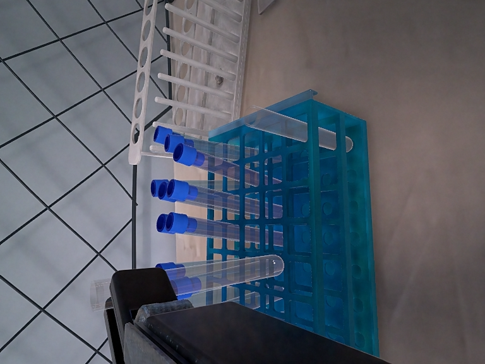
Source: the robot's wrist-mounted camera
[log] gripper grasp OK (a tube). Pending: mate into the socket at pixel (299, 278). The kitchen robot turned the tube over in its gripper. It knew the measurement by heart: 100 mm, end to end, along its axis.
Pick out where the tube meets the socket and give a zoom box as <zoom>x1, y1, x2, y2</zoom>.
<zoom>190, 180, 340, 330</zoom>
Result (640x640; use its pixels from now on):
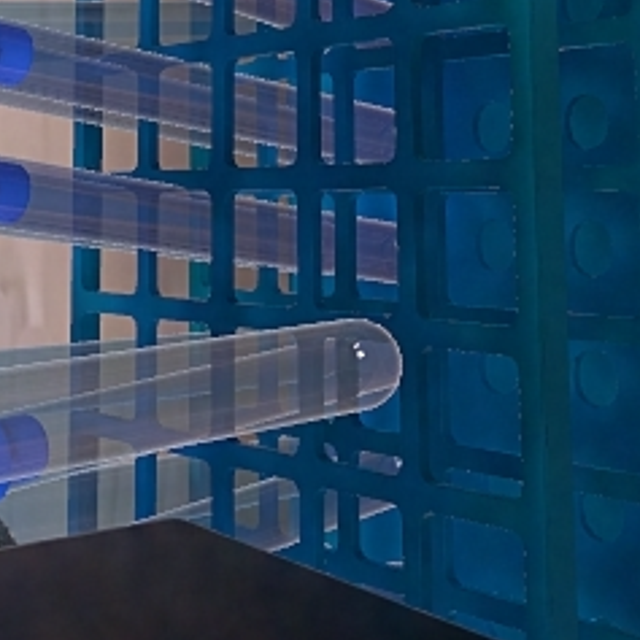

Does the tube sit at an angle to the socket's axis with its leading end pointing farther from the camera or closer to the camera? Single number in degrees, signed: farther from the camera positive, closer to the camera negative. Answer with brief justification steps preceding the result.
If it were straight, the tube would be seen about 44° from end-on
It's seen about 47° from end-on
Its back end leans 47 - 44 = 3° farther from the camera, so its leading end points closer to the camera
=> -3

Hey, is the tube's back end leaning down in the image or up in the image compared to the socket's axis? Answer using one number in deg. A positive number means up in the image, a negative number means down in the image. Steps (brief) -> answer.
Leading end at (389, 358)
50 mm back along its center line: (66, 413)
If it were straight, that would be at (76, 391)
The difference has a component of 19.6 px down in the image
At about 9.29 px/mm, that's 19.6 / 9.29 = 2.1 mm
Its back end leans asin(2.1 / 50) = 2° that way, so its leading end points up in the image
=> -2

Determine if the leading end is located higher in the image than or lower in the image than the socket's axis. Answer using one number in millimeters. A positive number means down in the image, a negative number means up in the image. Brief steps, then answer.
Leading end at (389, 358), socket at (466, 421)
Gap along the axis ≈ 12.9 mm
Pushed straight in, it lands at (453, 352)
Its miss has a component of 70.6 px up in the image
Scale that way ≈ 7.51 px/mm
Offset = 70.6 / 7.51 = 9.4 mm
=> -9.4

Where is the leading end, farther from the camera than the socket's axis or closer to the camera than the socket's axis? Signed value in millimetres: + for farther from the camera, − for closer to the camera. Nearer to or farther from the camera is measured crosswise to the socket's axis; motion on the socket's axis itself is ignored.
0.3

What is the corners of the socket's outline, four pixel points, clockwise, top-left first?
(416, 345), (517, 357), (522, 503), (418, 481)

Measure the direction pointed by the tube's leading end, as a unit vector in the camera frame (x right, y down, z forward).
[0.80, 0.03, 0.60]

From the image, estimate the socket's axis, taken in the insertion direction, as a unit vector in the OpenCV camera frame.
[0.77, 0.09, 0.63]
